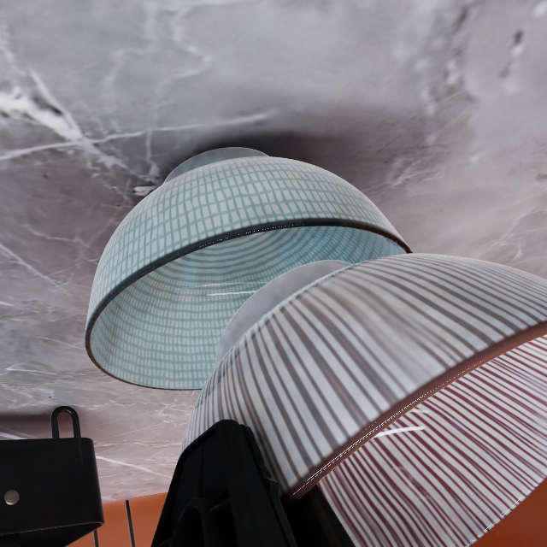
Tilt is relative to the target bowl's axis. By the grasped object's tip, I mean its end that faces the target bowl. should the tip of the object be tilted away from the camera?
no
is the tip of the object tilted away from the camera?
yes
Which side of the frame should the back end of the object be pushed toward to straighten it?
Left
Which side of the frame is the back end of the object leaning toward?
Right
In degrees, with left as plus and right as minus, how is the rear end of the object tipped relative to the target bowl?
-16°
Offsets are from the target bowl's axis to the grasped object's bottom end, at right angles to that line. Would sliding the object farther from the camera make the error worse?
No
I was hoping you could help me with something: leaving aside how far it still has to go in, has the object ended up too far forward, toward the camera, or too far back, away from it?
forward
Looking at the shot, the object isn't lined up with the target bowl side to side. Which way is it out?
Right
